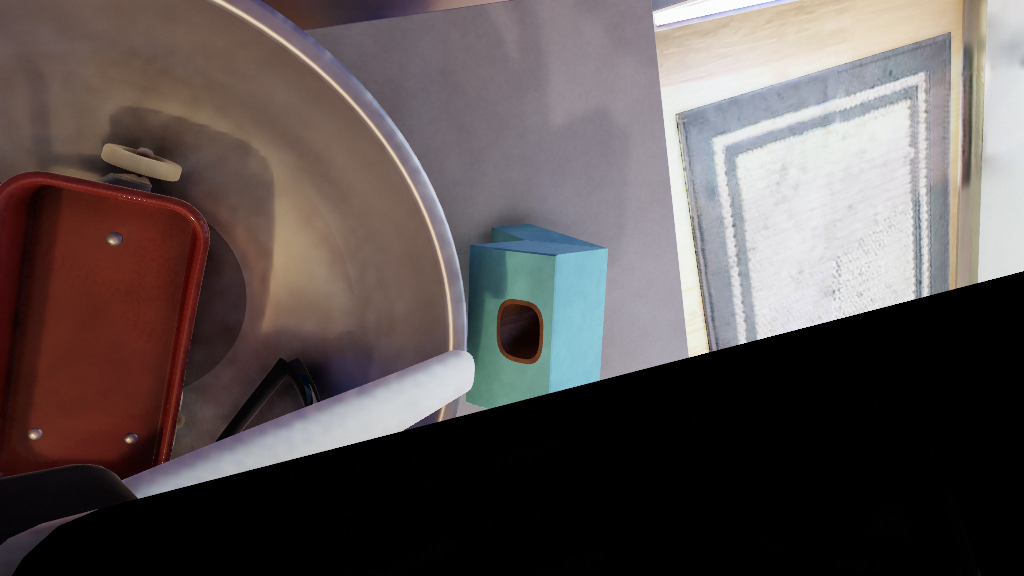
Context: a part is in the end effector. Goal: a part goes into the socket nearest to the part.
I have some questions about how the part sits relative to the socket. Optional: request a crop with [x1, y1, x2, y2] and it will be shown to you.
[310, 210, 570, 470]
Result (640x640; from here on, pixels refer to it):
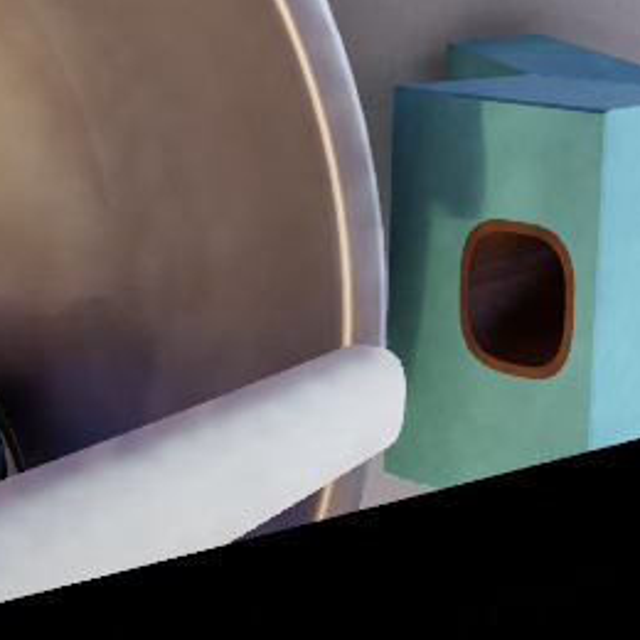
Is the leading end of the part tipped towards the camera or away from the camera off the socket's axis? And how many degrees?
Away, 17°
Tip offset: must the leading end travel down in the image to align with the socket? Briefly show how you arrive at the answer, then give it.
Leading end at (370, 394), socket at (515, 298)
Gap along the axis ≈ 30.5 mm
Pushed straight in, it lands at (533, 340)
Its miss has a component of 44.7 px down in the image
Scale that way ≈ 8.05 px/mm
Offset = 44.7 / 8.05 = 5.6 mm
Answer: No
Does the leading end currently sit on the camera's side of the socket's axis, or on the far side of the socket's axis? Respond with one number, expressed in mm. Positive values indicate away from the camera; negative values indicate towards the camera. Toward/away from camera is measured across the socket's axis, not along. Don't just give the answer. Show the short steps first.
Leading end at (370, 394), socket at (515, 298)
Gap along the axis ≈ 30.5 mm
Pushed straight in, it lands at (533, 340)
Its miss has a component of 4.4 px towards the camera
Scale that way ≈ 6.38 px/mm
Offset = 4.4 / 6.38 = 0.7 mm
Answer: -0.7
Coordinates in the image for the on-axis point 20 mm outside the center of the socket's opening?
(413, 328)
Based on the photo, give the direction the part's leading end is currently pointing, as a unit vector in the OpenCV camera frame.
[0.33, -0.06, 0.94]
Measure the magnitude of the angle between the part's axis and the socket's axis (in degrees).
18°
